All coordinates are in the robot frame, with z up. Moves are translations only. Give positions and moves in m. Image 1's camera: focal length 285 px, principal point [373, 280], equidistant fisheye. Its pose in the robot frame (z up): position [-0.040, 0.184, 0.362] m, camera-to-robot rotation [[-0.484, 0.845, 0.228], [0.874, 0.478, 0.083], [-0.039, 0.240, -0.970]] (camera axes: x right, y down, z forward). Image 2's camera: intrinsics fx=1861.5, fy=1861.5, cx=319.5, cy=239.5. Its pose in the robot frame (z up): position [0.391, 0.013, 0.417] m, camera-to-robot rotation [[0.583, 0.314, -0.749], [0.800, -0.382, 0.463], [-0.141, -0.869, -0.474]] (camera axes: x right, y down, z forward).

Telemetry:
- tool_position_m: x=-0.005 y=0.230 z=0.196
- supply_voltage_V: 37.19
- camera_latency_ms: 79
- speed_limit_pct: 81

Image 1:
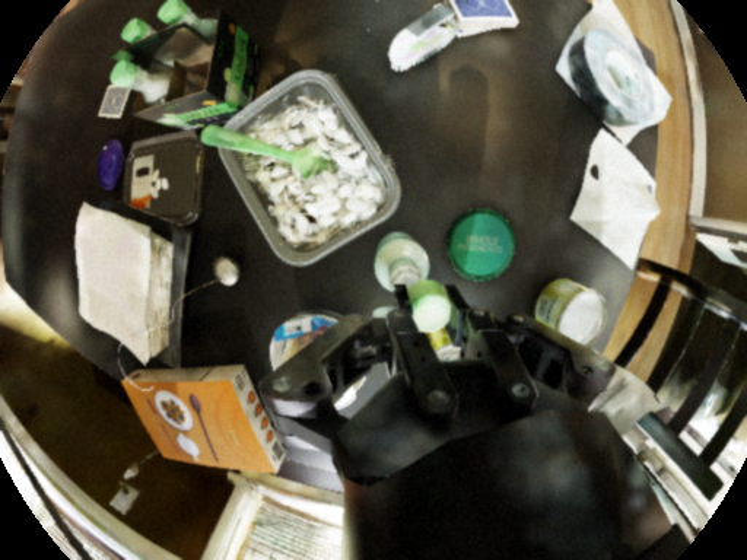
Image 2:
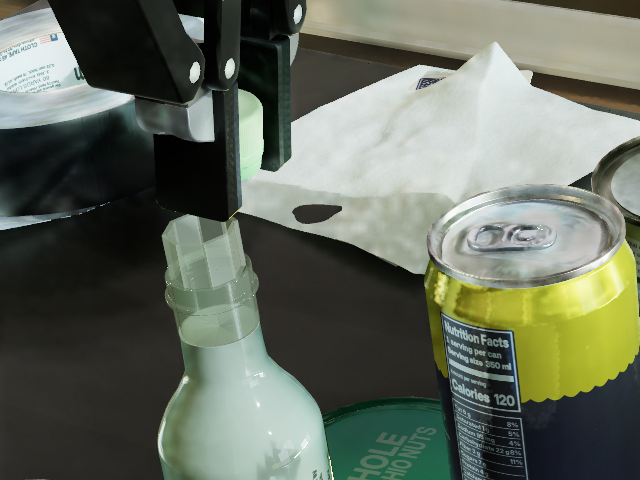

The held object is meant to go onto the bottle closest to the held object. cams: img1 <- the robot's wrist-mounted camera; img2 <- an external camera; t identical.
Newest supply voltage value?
37.19 V

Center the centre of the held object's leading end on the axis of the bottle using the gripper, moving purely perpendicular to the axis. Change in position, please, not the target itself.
x=0.002 y=-0.009 z=0.000

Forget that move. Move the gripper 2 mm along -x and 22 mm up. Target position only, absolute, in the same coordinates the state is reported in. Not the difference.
x=-0.007 y=0.230 z=0.218
